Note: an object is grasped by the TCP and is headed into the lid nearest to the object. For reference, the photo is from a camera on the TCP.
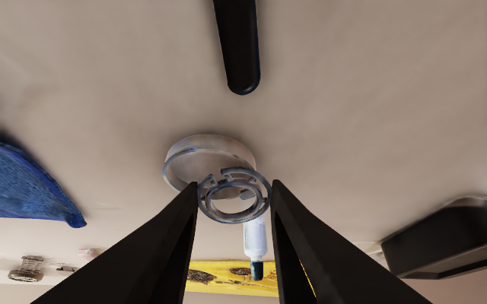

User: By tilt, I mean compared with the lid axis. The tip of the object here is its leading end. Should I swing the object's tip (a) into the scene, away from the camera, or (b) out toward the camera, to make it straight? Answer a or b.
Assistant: b

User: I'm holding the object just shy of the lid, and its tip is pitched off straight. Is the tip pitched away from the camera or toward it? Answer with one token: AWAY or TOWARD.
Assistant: AWAY

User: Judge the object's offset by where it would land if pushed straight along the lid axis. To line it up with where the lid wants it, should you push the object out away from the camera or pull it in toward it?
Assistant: Pull in

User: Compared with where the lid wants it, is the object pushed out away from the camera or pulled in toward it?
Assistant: Pushed out

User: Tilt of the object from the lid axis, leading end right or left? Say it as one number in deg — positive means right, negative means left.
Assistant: 1

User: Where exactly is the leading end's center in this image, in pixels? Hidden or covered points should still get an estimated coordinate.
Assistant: (233, 195)

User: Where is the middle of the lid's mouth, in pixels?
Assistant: (210, 178)

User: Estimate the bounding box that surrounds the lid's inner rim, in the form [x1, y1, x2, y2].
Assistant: [166, 151, 253, 199]

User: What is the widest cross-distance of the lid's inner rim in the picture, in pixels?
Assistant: 87 px

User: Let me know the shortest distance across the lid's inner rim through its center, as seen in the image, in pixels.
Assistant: 48 px

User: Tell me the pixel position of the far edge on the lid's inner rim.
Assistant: (210, 199)

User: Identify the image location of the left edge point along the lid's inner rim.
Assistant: (165, 176)

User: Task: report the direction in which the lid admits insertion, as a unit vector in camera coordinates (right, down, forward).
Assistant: [0.00, -0.77, 0.64]

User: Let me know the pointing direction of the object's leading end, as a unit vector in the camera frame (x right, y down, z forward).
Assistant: [-0.01, -0.58, 0.82]

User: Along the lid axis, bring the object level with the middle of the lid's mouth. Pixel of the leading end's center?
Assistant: (233, 183)
